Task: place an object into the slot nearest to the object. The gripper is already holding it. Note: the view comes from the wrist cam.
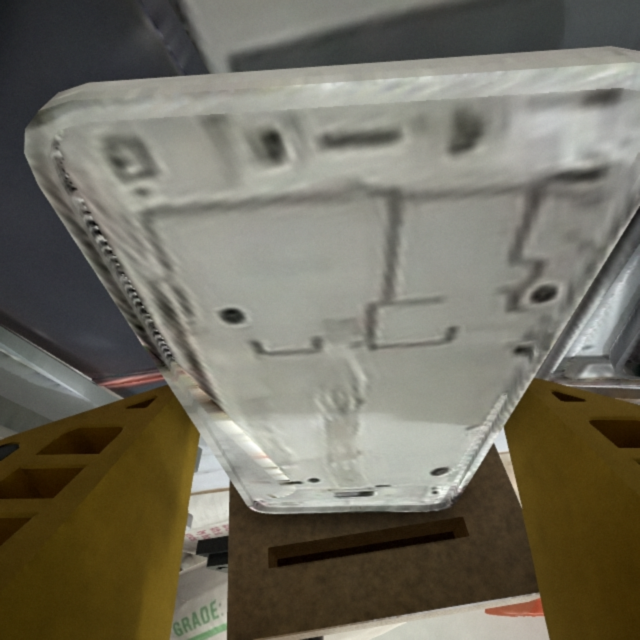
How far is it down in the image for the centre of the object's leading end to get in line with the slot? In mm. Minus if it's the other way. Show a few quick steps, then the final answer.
Leading end at [350, 505], slot at [367, 542]
Gap along the axis ≈ 9.1 mm
Pushed straight in, it lands at [350, 512]
Its miss has a component of 30.1 px up in the image
Scale that way ≈ 2.92 px/mm
Offset = 30.1 / 2.92 = 10.3 mm
Answer: 10.3
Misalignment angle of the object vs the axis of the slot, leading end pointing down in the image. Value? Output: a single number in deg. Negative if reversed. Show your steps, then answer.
Leading end at [350, 505]
50 mm back along its center line: [349, 449]
If it were straight, that would be at [347, 451]
The difference has a component of 1.7 px up in the image
At about 3.56 px/mm, that's 1.7 / 3.56 = 0.5 mm
Its tail end leans asin(0.5 / 50) = 1° that way, so its leading end points down in the image
Answer: 1
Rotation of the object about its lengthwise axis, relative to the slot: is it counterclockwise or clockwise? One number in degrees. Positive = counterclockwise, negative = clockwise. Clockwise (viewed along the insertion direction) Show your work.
Across its leading end, its midline runs from [263, 506] to [438, 503]
Matched to the slot, that would run from [263, 518] to [436, 492]
So it's rolled about 7° clockwise
Answer: -7
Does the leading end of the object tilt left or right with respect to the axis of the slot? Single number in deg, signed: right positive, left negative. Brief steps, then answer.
Leading end at [350, 505]
50 mm back along its center line: [349, 449]
If it were straight, that would be at [347, 451]
The difference has a component of 2.4 px right
At about 3.67 px/mm, that's 2.4 / 3.67 = 0.7 mm
Its tail end leans asin(0.7 / 50) = 1° that way, so its leading end points left
Answer: -1
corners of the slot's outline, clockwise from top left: [267, 547], [463, 516], [469, 536], [268, 568]
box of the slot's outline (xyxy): [267, 516, 469, 568]
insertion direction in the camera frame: [0.08, 0.64, 0.76]
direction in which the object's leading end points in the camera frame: [0.06, 0.65, 0.76]
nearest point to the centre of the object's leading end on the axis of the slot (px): [368, 536]
